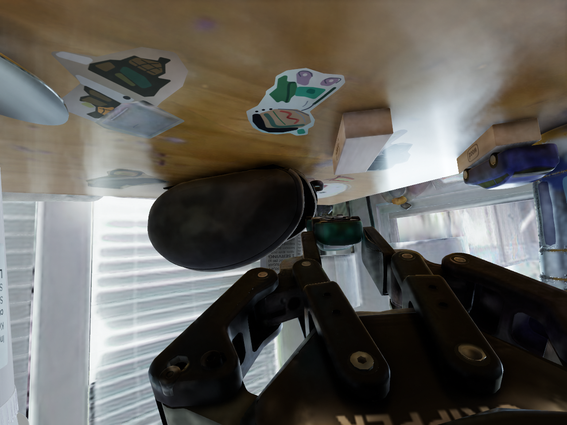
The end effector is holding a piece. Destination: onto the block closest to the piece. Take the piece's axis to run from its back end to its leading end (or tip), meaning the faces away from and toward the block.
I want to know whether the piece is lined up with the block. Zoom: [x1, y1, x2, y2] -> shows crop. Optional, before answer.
[240, 90, 440, 290]
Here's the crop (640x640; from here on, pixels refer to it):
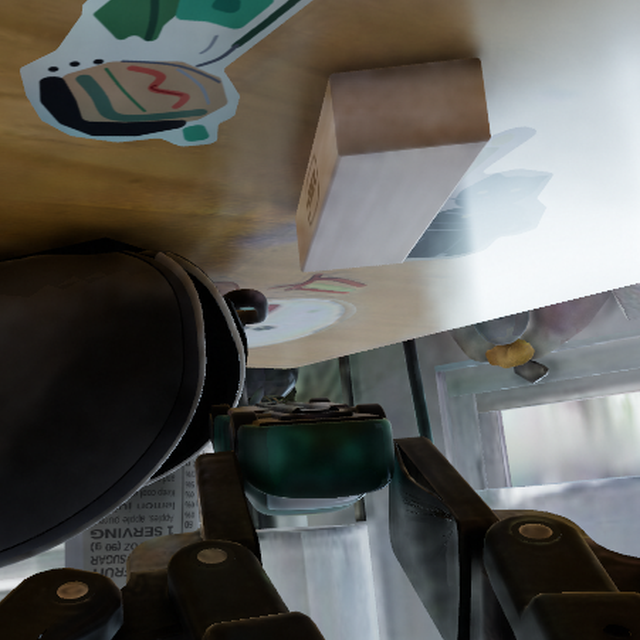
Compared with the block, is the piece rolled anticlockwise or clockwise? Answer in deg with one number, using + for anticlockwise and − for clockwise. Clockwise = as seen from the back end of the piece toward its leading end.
-5
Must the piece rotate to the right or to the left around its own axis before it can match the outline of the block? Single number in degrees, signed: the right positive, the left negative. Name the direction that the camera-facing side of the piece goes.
-5
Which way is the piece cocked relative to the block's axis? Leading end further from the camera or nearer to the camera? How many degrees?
nearer, 8°
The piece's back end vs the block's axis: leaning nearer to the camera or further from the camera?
further
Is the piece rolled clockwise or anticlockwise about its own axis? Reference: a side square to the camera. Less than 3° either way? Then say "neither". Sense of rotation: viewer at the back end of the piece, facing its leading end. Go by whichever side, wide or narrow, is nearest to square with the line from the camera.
clockwise
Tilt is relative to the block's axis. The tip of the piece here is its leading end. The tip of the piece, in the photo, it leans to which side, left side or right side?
right
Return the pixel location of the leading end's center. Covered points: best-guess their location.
(285, 403)
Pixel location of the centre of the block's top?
(377, 220)
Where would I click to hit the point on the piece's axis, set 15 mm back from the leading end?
(291, 478)
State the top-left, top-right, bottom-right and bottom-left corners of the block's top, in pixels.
(336, 155), (494, 139), (404, 263), (299, 273)
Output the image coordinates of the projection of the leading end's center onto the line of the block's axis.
(396, 393)
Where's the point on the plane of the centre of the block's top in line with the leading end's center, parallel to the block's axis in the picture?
(269, 232)
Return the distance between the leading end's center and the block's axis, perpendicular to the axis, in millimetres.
21.5 mm
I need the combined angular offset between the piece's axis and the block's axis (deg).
8°
